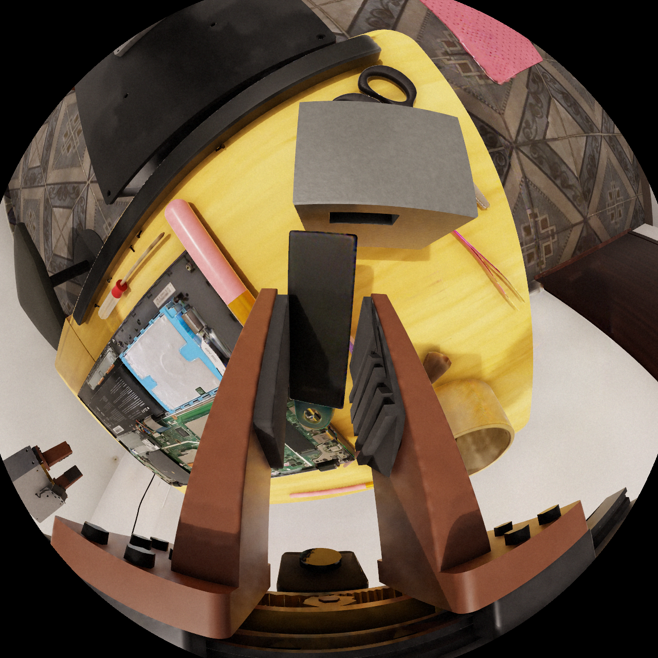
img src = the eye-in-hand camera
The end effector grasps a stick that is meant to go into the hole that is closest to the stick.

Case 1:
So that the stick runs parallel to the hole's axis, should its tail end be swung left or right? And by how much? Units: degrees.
Right, 4 degrees
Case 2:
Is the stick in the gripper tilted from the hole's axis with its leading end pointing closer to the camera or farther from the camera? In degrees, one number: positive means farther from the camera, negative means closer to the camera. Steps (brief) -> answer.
If it were straight, the stick would be seen about 74° from end-on
It's seen about 88° from end-on
Its tail end leans 88 - 74 = 14° farther from the camera, so its leading end points closer to the camera
Answer: -14
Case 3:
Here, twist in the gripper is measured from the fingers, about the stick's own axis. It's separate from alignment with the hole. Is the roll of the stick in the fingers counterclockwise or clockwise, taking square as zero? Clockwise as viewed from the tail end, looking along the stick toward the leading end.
Counterclockwise
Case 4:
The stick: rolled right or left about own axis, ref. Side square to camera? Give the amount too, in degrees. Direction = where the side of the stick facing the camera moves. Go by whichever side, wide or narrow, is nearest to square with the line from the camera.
Left, 7 degrees
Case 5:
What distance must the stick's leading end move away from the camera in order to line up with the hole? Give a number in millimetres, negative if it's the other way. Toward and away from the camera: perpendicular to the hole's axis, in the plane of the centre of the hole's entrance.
0.9
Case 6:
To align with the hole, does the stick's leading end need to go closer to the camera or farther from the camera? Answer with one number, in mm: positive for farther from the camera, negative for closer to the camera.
0.9
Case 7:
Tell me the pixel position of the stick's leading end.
[324, 231]
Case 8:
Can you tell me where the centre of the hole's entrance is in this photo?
[363, 218]
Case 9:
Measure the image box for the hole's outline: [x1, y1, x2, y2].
[328, 212, 400, 225]
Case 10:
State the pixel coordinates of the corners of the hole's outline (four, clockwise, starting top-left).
[328, 212], [400, 214], [392, 225], [329, 223]
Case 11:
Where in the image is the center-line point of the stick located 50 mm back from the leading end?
[315, 388]
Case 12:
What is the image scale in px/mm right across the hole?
3.6
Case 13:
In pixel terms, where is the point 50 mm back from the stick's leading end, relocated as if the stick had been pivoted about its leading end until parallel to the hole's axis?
[324, 407]
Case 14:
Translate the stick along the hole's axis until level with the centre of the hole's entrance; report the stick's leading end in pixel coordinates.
[324, 217]
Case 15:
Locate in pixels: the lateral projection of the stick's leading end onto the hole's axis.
[363, 233]
